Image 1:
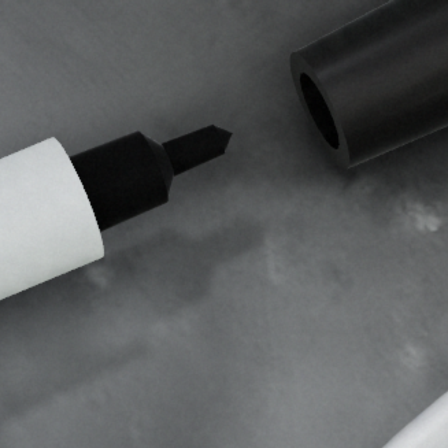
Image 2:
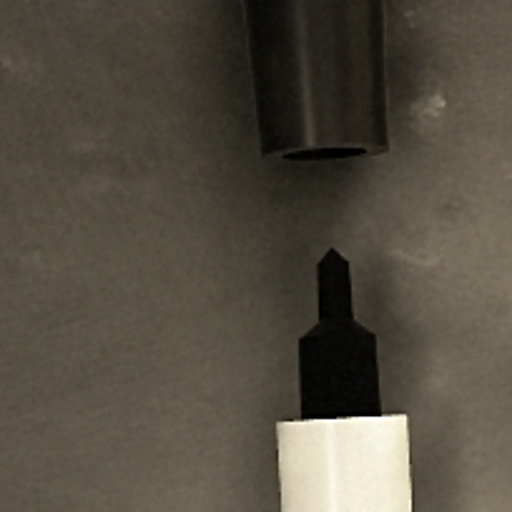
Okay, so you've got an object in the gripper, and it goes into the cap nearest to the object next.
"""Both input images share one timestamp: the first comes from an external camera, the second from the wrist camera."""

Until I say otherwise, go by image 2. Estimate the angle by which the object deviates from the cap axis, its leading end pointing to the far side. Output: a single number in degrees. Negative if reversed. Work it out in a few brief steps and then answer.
If it were straight, the object would be seen about 86° from end-on
It's seen about 83° from end-on
Its rear end leans 86 - 83 = 3° to the near side, so its leading end points to the far side
So: 3

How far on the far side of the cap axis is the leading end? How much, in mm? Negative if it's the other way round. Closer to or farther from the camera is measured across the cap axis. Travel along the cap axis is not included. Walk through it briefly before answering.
Image 2: leading end at (332, 246), cap at (325, 154)
Image 1: leading end at (232, 133), cap at (319, 111)
Let g be the gap along the axis, d the offset away from image 2's camera, and s the offset to the right in image 2
s ≈ 0.0 mm
In image 2 it looks 11.2 mm out along the axis: 0.99 g + 0.13 d = 11.2
In image 1 it looks -2.2 mm across the axis (down is positive): 0.55 d + 0.83 s = -2.2
Solving: g = 11.8 mm, d = -4.0 mm
So: -4.0

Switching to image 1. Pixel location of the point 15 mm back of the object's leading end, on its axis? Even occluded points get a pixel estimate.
(121, 179)

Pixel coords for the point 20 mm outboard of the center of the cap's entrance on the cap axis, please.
(177, 178)

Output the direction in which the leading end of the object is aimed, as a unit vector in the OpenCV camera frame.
[0.90, -0.39, 0.17]

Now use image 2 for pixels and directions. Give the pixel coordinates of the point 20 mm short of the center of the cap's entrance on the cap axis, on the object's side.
(337, 314)

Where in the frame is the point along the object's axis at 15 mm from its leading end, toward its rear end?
(339, 369)

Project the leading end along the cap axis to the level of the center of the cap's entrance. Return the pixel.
(324, 149)

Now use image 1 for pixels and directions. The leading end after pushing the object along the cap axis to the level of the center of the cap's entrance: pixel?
(317, 92)
